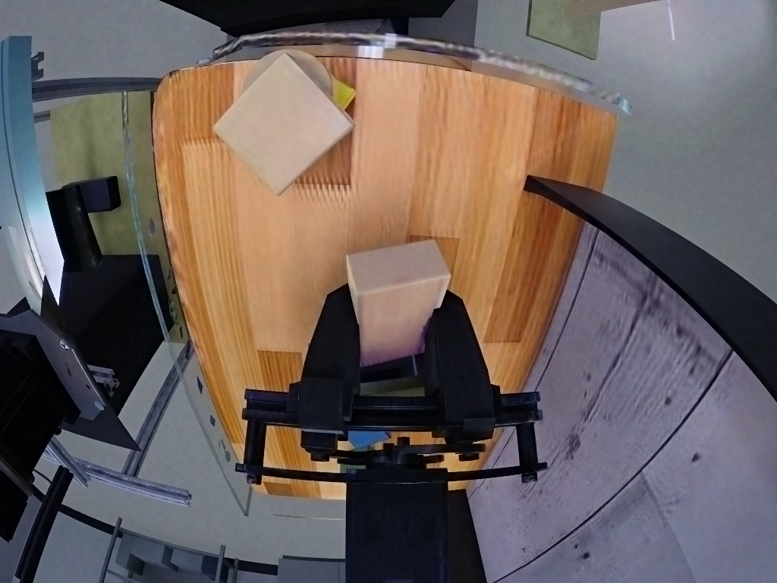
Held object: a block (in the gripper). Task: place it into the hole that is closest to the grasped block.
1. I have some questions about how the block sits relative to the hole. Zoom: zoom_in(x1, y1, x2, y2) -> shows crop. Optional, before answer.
zoom_in(280, 230, 480, 430)
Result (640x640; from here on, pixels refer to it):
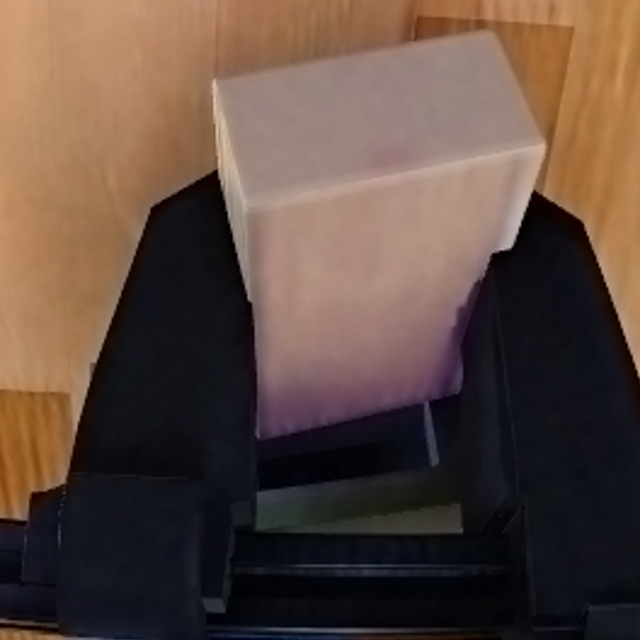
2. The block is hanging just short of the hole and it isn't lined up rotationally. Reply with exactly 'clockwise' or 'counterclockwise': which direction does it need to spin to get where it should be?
clockwise
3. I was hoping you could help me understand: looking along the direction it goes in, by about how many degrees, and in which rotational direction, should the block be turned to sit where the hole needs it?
8° clockwise
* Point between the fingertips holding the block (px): (365, 228)
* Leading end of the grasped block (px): (346, 370)
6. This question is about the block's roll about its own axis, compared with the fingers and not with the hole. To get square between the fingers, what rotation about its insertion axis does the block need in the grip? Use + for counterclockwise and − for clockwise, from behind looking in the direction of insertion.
-15°
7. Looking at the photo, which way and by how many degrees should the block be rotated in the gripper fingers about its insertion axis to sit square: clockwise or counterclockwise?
clockwise, 15°
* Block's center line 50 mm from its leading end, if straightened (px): (302, 174)
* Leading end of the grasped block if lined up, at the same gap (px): (320, 408)
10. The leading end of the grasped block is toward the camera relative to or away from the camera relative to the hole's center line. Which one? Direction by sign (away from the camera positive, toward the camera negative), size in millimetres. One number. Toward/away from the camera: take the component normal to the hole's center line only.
4.5
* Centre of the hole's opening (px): (325, 425)
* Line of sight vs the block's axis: 24 degrees
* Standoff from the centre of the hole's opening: 7.1 mm
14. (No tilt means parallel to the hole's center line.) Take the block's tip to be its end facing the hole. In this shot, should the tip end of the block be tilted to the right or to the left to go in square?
It should be tilted to the right.
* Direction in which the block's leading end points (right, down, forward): [-0.05, 0.54, 0.84]
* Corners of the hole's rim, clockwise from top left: (218, 386), (421, 356), (439, 464), (227, 495)
